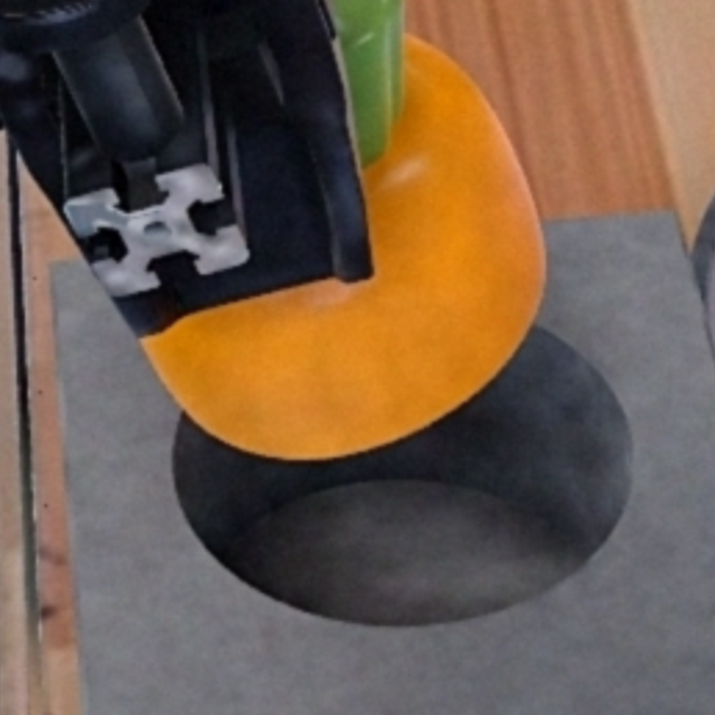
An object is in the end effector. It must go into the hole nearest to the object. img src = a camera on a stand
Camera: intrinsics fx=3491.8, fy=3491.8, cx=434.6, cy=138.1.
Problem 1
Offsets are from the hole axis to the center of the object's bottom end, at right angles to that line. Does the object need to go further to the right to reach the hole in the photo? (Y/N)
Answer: Y
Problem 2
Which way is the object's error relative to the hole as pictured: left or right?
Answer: Left
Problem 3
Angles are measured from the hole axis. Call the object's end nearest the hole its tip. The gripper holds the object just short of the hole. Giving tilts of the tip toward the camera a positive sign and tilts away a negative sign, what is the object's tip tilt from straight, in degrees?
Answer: -5°
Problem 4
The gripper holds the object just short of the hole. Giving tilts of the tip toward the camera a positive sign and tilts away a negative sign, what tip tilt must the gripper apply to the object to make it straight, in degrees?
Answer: +5°
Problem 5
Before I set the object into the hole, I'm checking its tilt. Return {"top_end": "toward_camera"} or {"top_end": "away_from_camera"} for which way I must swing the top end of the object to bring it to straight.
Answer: {"top_end": "away_from_camera"}
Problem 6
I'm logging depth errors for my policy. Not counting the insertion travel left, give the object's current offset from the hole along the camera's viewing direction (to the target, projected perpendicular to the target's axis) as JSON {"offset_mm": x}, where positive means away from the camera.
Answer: {"offset_mm": 5.4}
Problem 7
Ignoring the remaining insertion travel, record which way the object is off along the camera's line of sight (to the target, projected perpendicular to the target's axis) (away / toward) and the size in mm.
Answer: Away, 5.4 mm
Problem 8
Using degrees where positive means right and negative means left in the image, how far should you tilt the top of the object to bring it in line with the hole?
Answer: 16°
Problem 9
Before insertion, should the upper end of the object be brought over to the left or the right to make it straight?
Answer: right
